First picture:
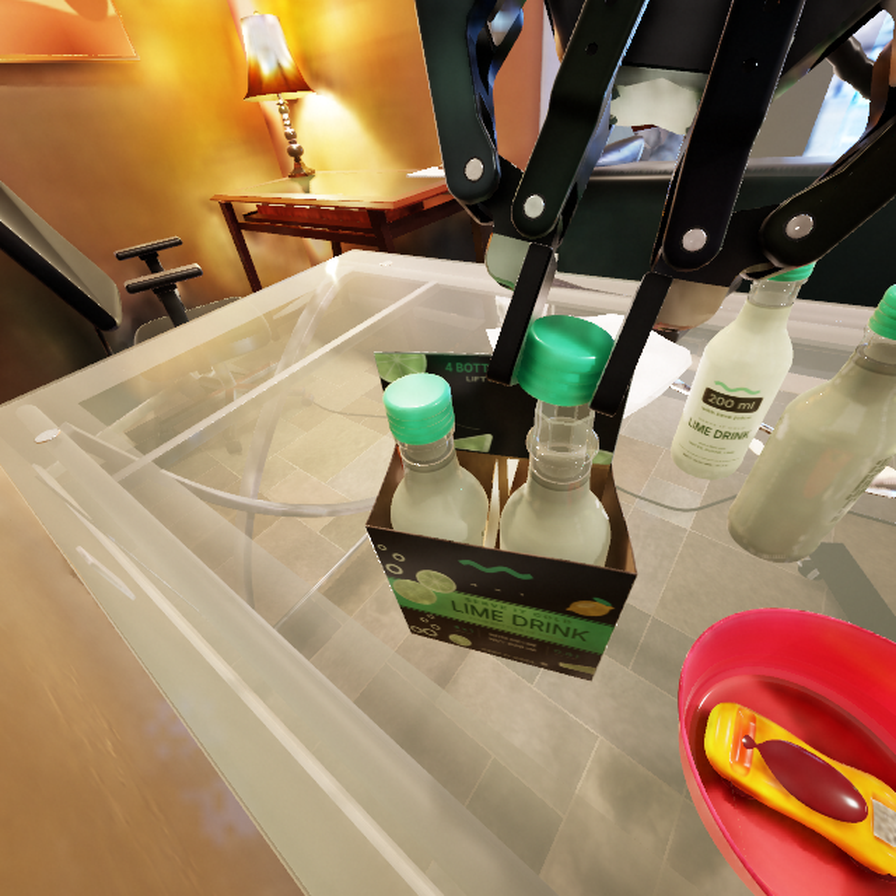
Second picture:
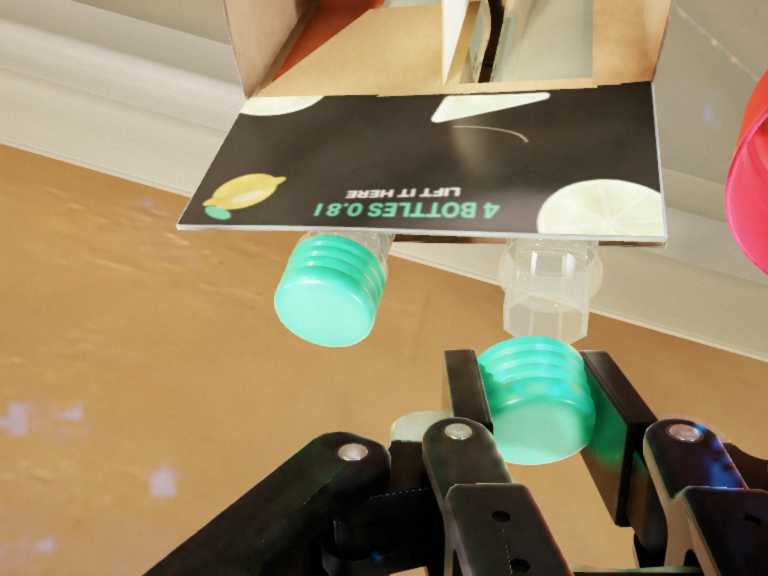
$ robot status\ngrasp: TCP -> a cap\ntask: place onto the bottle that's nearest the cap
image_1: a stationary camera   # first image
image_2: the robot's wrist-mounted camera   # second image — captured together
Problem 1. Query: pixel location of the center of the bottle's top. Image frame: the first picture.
(565, 407)
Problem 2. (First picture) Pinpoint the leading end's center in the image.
(556, 382)
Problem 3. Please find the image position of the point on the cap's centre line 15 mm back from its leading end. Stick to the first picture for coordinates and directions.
(570, 339)
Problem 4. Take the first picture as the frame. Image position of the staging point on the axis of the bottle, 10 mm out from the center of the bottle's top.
(567, 382)
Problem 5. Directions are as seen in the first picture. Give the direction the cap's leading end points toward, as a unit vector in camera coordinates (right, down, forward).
[-0.09, 0.71, 0.70]
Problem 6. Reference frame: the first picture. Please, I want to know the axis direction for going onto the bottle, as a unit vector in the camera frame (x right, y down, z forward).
[0.11, 0.74, 0.66]
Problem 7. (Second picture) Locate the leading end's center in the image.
(526, 371)
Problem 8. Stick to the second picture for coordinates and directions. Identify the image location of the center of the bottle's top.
(545, 321)
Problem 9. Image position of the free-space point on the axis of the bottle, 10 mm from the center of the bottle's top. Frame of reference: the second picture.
(542, 354)
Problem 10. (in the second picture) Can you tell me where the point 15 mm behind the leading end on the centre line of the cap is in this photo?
(535, 427)
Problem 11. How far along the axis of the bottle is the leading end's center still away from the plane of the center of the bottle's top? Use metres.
0.0122 m
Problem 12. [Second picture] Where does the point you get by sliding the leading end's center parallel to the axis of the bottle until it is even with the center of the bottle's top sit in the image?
(530, 331)
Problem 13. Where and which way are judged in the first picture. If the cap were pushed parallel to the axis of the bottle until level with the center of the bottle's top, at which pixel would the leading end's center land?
(553, 413)
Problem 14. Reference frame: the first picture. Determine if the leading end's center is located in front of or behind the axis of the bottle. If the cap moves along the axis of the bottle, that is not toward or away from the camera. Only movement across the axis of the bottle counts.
in front
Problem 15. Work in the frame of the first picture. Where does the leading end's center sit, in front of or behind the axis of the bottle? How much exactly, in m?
in front, 0.0038 m
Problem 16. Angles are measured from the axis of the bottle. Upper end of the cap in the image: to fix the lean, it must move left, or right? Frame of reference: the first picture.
left
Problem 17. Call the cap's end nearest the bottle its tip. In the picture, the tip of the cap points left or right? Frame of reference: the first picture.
left
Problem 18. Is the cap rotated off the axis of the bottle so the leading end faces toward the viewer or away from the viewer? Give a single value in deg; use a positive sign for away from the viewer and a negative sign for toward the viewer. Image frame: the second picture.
1.7
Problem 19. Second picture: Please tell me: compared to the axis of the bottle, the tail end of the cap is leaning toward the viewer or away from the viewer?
toward
